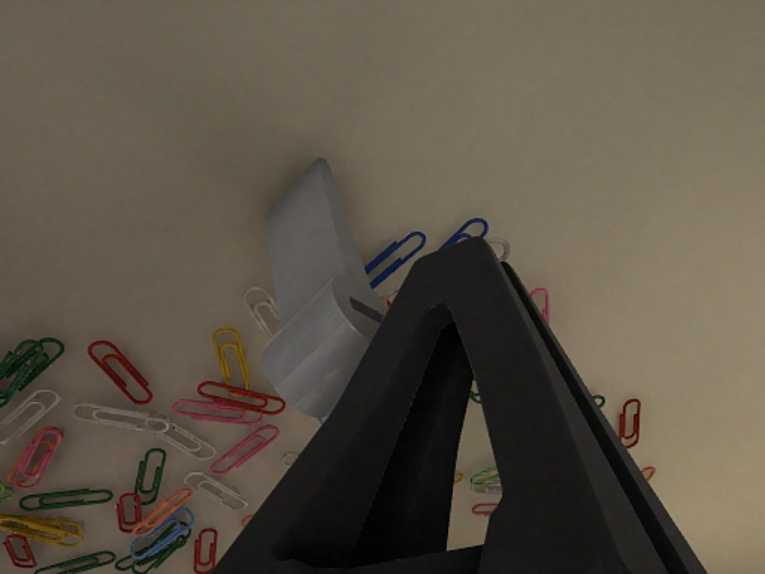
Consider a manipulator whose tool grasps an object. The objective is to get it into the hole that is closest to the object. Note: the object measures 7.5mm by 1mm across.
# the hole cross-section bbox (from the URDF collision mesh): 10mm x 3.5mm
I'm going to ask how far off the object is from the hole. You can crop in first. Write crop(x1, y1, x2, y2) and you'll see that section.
crop(320, 240, 470, 390)
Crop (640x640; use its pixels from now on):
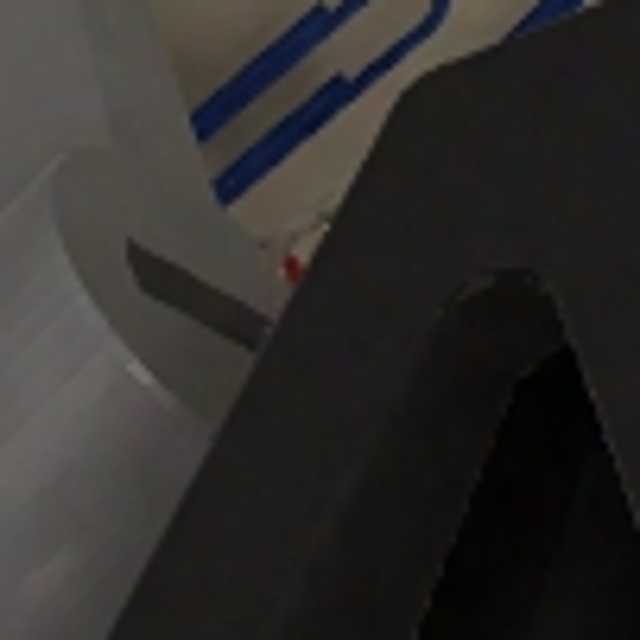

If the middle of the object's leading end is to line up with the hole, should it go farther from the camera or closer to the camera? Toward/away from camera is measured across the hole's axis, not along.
closer

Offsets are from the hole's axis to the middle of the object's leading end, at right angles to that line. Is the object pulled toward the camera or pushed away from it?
pushed

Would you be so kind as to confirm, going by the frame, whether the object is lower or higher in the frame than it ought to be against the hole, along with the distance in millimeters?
Lower, 2.1 mm

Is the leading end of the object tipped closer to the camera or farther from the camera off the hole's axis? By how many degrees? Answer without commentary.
0.5° closer

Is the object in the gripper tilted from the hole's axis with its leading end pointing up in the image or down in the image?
up

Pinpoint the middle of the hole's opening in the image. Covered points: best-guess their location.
(208, 305)

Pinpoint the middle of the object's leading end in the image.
(276, 307)

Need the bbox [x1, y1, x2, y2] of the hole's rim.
[126, 240, 289, 370]

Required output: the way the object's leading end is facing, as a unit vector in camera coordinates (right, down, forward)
[-0.80, 0.48, 0.36]

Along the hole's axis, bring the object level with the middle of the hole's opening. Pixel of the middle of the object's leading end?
(253, 329)
